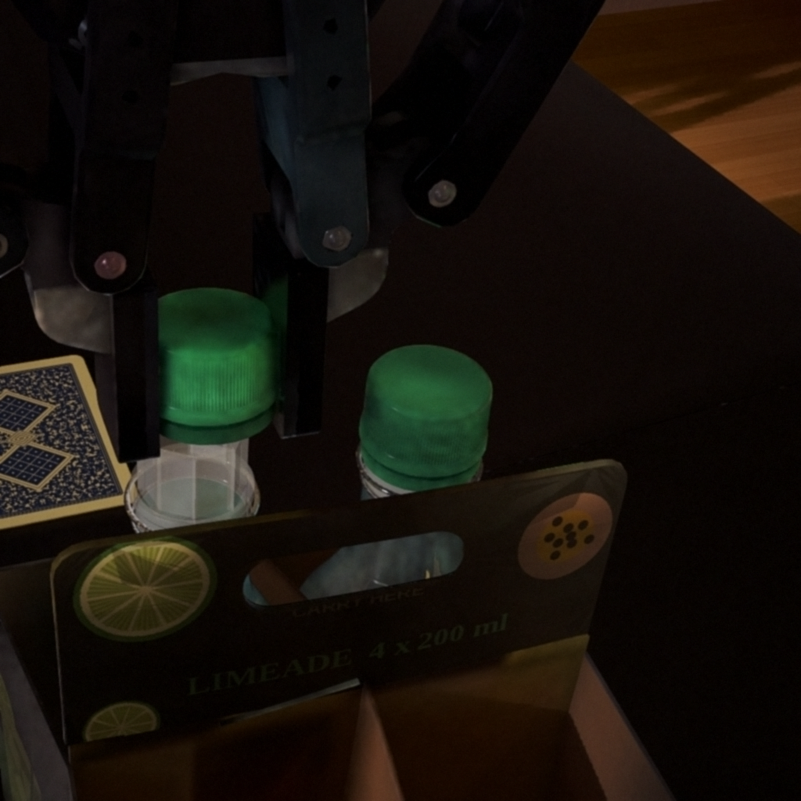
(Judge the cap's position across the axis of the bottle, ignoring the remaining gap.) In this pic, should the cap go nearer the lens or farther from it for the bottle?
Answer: Farther

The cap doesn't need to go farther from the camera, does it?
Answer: Yes, it does.

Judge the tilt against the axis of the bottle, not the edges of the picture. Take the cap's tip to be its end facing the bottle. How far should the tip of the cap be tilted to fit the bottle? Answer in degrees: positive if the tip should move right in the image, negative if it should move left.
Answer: -2°

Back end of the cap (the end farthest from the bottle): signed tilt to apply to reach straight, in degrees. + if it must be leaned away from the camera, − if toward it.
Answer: -5°

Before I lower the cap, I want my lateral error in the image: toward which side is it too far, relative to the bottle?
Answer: The right.

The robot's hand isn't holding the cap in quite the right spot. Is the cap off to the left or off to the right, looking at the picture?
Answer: It's off to the right.
